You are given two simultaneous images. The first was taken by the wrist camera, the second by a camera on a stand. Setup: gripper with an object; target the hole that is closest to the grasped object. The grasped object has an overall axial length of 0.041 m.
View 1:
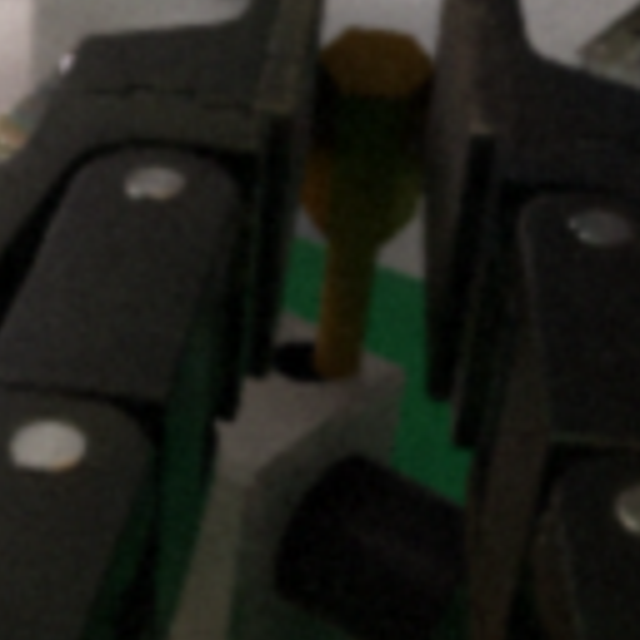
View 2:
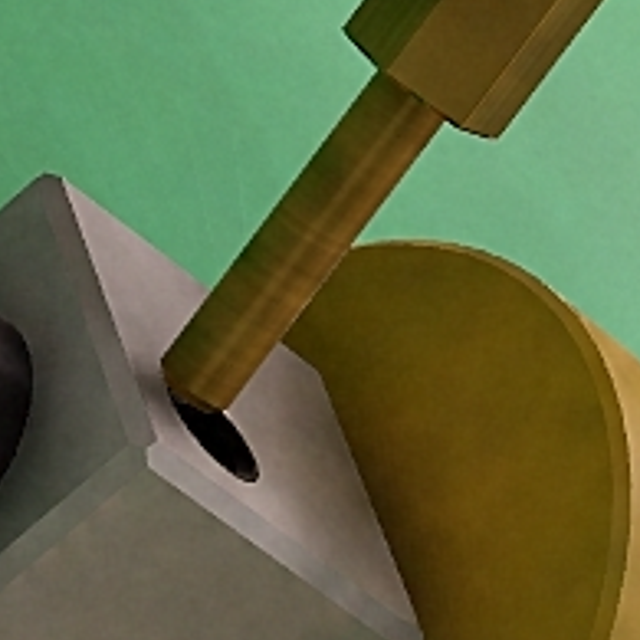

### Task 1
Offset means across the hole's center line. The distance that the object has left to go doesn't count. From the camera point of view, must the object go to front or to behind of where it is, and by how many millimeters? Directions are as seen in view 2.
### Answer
To behind, 2.5 mm
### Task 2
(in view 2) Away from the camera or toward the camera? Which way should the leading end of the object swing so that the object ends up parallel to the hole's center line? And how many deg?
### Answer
6° away
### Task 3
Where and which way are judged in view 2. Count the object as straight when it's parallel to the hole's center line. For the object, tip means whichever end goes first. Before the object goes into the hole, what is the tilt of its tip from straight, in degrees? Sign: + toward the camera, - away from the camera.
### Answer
+6°
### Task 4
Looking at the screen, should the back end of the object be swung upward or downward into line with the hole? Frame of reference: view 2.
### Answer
downward
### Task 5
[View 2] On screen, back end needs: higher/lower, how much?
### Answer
Lower, 12°
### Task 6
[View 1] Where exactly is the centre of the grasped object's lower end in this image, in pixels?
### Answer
[336, 368]
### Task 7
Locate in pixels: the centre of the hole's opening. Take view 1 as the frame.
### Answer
[306, 361]
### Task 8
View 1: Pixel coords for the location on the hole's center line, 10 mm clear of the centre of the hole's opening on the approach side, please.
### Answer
[317, 283]
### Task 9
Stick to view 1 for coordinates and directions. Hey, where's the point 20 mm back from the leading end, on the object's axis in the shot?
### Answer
[355, 231]
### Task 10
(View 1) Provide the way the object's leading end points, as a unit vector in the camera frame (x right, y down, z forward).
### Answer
[-0.05, 0.75, 0.66]
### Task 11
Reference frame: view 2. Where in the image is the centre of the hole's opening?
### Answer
[213, 430]
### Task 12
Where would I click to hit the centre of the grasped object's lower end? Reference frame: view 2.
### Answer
[186, 394]
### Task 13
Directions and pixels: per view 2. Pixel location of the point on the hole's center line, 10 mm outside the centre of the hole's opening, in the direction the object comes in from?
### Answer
[336, 326]
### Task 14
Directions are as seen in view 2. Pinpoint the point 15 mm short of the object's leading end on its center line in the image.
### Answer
[336, 194]
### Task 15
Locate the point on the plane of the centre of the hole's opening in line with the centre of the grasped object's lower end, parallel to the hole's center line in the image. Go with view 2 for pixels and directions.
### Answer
[175, 404]
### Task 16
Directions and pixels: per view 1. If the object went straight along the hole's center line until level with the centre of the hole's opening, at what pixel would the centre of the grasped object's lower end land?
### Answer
[335, 374]
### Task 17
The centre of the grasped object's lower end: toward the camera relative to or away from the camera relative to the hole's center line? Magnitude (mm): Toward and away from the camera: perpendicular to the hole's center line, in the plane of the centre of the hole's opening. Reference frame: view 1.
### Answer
1.6 mm toward
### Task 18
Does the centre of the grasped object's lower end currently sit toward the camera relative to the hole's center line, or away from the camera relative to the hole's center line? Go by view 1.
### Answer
Toward
